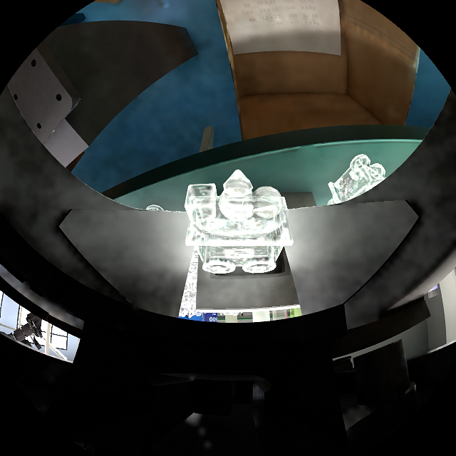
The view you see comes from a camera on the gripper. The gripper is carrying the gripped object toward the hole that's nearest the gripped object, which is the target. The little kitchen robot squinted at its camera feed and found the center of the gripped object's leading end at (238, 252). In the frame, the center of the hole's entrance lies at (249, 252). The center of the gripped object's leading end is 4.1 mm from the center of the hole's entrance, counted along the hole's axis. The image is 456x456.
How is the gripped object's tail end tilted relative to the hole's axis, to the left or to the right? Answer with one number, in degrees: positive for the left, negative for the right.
0
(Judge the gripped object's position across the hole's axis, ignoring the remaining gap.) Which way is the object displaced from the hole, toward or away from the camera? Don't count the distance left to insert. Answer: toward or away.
toward
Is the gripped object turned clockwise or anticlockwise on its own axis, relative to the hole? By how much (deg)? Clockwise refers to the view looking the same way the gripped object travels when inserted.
Clockwise, 1°
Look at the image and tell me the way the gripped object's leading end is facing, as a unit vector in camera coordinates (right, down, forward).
[0.08, 0.53, 0.85]
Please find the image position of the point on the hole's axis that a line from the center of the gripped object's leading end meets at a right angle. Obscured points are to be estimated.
(249, 250)
